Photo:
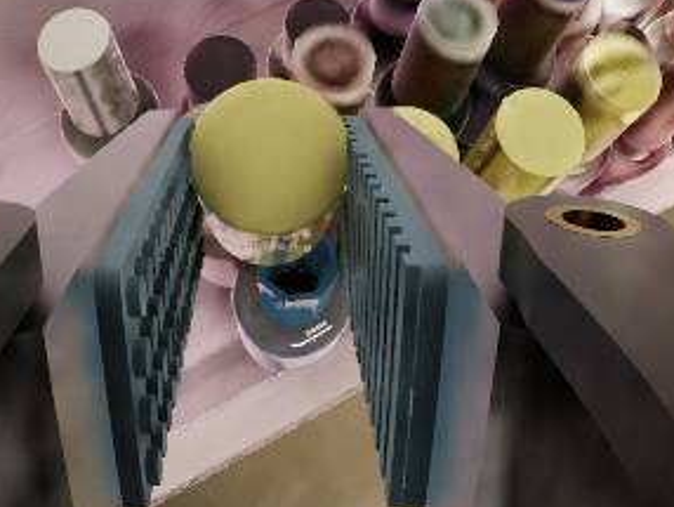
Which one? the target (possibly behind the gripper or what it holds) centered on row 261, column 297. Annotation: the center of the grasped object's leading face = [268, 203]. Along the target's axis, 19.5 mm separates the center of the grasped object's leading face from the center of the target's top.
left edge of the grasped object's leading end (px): [206, 203]
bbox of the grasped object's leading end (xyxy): [206, 144, 330, 265]
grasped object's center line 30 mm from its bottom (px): [269, 163]
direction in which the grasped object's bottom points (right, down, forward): [-0.02, 0.00, 1.00]
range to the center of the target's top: 15.1 cm
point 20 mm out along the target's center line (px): [301, 234]
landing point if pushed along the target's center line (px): [269, 234]

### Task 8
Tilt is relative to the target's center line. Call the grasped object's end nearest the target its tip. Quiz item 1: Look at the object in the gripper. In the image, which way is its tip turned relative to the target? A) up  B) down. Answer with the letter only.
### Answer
A

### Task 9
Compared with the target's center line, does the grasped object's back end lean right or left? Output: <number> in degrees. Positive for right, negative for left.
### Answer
0

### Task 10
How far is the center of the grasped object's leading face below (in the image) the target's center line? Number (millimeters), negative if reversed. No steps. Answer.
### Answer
-5.4

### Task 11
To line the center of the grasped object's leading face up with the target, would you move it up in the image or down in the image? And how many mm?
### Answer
down, 5.4 mm
